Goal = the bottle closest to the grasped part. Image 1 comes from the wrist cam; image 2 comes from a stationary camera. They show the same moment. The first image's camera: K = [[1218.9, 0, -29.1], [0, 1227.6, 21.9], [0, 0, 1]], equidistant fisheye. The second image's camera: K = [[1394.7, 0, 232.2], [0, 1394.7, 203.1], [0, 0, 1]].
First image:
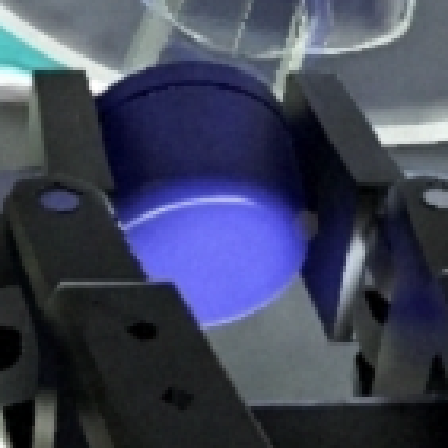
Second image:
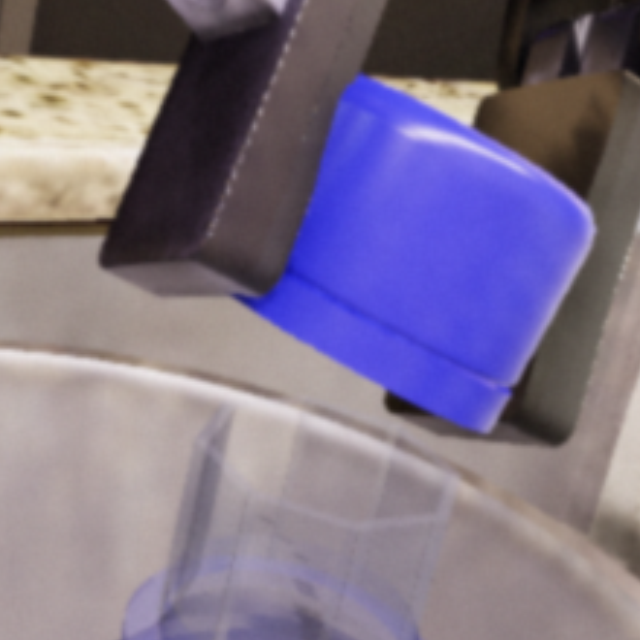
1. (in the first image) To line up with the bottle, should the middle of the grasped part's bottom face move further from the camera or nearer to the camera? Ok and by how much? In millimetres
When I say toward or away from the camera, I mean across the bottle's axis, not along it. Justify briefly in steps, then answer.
The first image: leading end at (179, 145), bottle at (201, 102)
The second image: leading end at (339, 344), bottle at (329, 457)
Let g be the gap along the axis, d the offset away from the first image's camera, and s the offset to the right in the first image
s ≈ -0.9 mm
In the first image it looks 6.7 mm out along the axis: 0.74 g + 0.67 d = 6.7
In the second image it looks 10.3 mm out along the axis: 0.9 g - 0.39 d + 0.18 s = 10.3
Solving: g = 10.8 mm, d = -1.9 mm
=> further, 1.9 mm
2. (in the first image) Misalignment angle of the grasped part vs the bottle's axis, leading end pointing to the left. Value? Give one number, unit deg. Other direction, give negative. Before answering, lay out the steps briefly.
Leading end at (179, 145)
20 mm back along its center line: (196, 252)
If it were straight, that would be at (139, 254)
The difference has a component of 53.1 px to the right
At about 7.53 px/mm, that's 53.1 / 7.53 = 7.1 mm
Its tail end leans asin(7.1 / 20) = 21° that way, so its leading end points to the left
=> 21
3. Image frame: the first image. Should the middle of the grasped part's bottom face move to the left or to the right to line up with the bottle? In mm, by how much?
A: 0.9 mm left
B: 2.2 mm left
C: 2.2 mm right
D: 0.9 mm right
D
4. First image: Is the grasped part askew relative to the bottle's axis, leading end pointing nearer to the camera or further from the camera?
further
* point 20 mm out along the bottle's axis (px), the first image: (165, 203)
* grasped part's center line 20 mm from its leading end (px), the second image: (444, 158)
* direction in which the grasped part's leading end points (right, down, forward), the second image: [-0.49, 0.87, 0.03]
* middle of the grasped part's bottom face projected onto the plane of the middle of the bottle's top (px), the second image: (314, 447)
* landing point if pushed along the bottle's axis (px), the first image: (198, 92)
